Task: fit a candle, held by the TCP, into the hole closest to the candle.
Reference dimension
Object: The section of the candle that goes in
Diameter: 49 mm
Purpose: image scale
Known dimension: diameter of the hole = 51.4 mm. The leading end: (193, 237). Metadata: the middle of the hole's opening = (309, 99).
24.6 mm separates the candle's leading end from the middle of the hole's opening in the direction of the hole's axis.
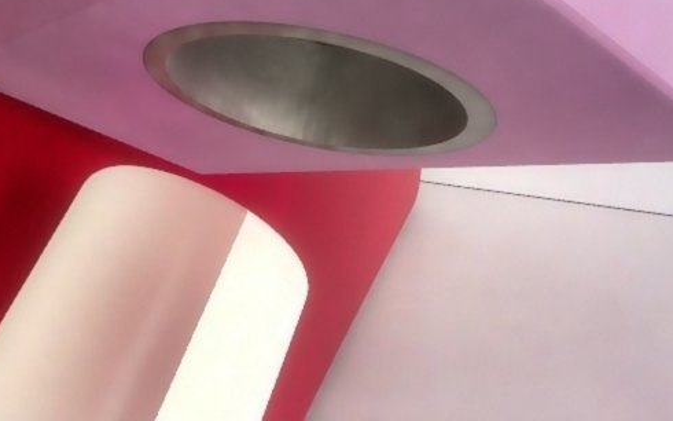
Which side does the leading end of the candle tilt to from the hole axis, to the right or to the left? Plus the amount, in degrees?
right, 10°
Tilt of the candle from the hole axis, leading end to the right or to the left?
right
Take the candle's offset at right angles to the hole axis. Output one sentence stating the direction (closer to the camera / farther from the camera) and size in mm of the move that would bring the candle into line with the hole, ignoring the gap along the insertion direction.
Move it 26.0 mm closer to the camera.
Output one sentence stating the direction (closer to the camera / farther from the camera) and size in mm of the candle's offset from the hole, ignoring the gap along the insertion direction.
The candle is 26.0 mm farther from the camera.
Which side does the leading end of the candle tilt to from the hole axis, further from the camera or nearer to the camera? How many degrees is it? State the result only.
further, 16°
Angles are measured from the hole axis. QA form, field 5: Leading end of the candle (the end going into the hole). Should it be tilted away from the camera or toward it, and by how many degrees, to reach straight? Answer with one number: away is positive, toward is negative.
-16°
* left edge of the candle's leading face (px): (86, 189)
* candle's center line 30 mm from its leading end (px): (125, 379)
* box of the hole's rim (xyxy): [165, 34, 467, 149]
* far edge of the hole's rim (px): (293, 137)
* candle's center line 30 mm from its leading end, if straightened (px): (154, 394)
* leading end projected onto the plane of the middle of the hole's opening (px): (222, 121)
